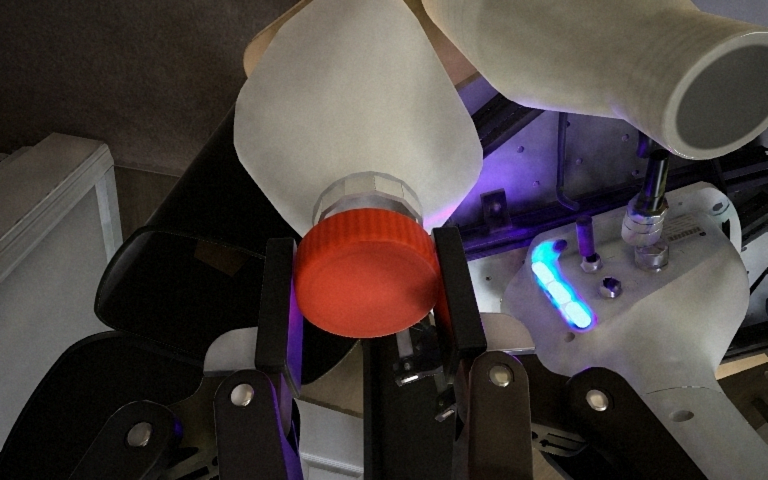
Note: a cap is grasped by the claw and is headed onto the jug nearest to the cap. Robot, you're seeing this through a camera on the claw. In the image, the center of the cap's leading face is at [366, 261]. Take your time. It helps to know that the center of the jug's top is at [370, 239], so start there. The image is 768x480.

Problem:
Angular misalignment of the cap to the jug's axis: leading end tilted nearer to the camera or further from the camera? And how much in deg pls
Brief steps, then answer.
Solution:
If it were straight, the cap would be seen about 39° from end-on
It's seen about 44° from end-on
Its tail end leans 44 - 39 = 5° further from the camera, so its leading end points nearer to the camera
Final answer: nearer, 5°

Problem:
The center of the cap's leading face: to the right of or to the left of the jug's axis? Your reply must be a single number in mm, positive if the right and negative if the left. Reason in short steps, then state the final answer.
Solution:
Leading end at [366, 261], jug at [370, 239]
Gap along the axis ≈ 10.3 mm
Pushed straight on, it lands at [364, 239]
Its miss has a component of 5.4 px to the left
Scale that way ≈ 3.27 px/mm
Offset = 5.4 / 3.27 = 1.7 mm
Final answer: -1.7
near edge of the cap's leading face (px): [362, 205]
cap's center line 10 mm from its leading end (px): [367, 286]
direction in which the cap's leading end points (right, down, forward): [-0.08, -0.66, 0.75]
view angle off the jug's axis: 36°
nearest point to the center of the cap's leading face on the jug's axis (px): [371, 260]
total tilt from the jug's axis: 5°
